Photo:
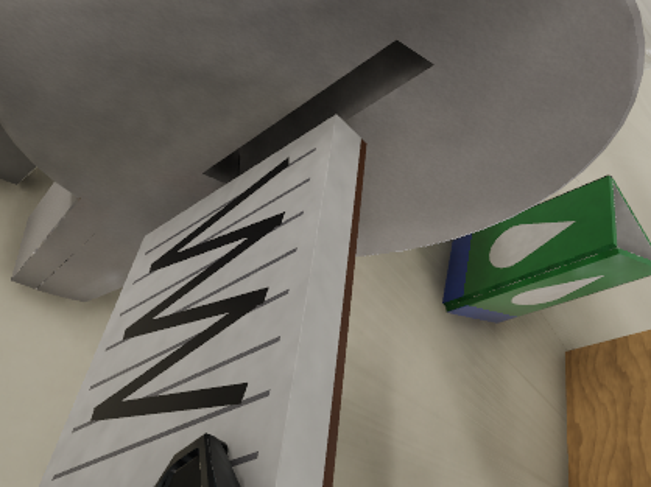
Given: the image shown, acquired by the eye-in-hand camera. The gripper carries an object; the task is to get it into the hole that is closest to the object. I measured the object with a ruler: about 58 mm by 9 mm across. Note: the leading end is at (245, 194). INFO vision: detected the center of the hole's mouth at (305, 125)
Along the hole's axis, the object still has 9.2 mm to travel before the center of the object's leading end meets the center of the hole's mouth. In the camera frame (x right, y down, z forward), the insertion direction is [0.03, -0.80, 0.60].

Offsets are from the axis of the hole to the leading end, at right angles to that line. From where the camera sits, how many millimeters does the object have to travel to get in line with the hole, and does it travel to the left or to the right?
11.5 mm, to the right
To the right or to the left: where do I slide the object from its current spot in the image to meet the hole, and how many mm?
To the right, 11.5 mm
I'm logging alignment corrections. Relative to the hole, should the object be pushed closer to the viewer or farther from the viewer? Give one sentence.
It should be pushed closer to the viewer.
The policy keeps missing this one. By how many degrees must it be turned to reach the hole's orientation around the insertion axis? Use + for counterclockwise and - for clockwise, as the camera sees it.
5°
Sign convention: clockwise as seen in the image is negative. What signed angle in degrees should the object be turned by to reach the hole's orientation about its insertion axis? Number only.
5
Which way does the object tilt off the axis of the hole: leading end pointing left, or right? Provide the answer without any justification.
Right
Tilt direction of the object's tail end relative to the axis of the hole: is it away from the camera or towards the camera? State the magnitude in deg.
Towards, 15°
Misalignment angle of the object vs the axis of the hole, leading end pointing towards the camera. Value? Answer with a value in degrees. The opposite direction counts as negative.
-15
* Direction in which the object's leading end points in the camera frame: [0.16, -0.60, 0.78]
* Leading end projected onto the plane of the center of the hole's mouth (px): (248, 156)
